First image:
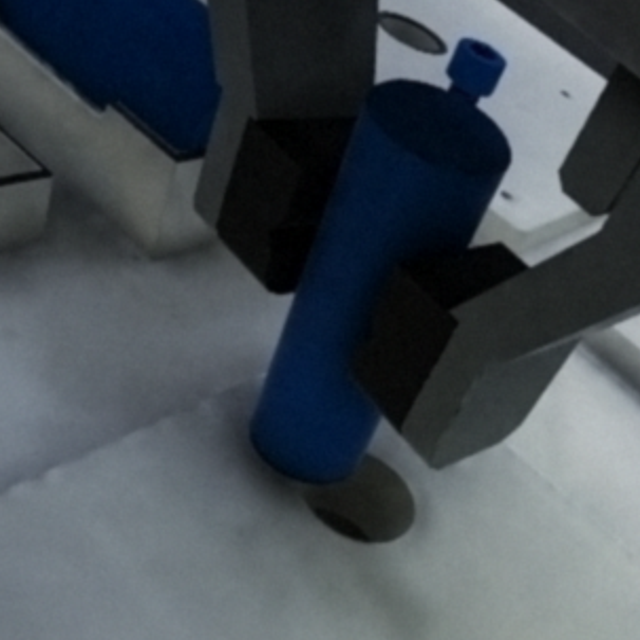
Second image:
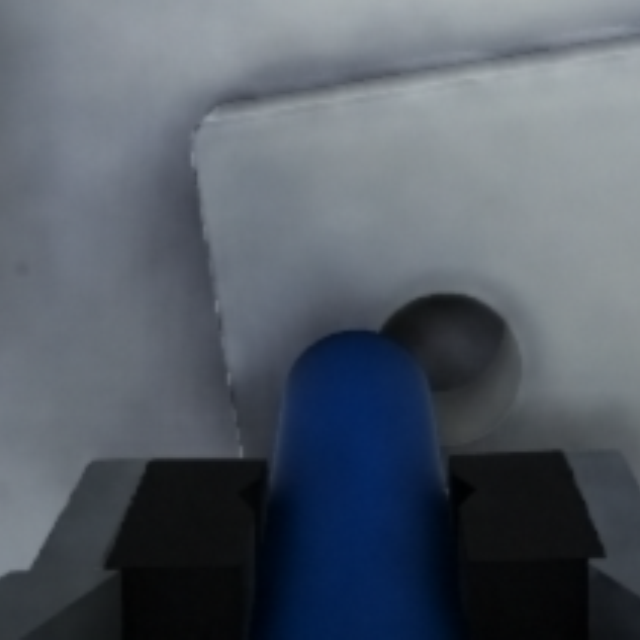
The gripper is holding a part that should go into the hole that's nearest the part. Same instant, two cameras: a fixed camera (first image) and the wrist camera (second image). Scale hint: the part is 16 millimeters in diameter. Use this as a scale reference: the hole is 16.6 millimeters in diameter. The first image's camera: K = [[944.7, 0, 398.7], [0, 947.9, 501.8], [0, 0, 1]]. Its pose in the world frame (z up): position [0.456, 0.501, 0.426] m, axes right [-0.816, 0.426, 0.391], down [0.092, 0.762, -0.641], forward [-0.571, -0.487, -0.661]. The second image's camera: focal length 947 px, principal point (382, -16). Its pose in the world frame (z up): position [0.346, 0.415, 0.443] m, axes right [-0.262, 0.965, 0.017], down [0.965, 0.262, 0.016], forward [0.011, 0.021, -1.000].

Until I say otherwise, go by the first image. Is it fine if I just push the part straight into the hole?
Not yet. Swing the part's tail end 4 degrees away from the camera, pivoting on its leading end. Shift the part 10 mm right and 3 mm toward the camera. Then slide it straight in.
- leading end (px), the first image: (305, 441)
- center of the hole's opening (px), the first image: (358, 492)
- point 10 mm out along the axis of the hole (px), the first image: (386, 442)
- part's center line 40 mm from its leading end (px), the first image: (411, 194)
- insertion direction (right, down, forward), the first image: [-0.39, 0.64, 0.66]
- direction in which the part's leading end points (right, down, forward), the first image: [-0.35, 0.61, 0.71]
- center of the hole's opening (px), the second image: (445, 369)
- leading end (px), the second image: (356, 398)
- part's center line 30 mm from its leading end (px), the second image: (357, 599)
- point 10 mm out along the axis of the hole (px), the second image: (454, 412)
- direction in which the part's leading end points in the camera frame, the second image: [-0.03, -0.08, 1.00]
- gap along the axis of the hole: 1 mm
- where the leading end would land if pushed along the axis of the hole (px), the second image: (356, 393)
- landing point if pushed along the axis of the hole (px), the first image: (302, 447)

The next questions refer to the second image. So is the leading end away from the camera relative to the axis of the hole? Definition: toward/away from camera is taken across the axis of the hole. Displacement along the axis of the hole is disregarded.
yes

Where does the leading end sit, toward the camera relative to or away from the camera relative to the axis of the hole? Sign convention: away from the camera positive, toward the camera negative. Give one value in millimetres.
2
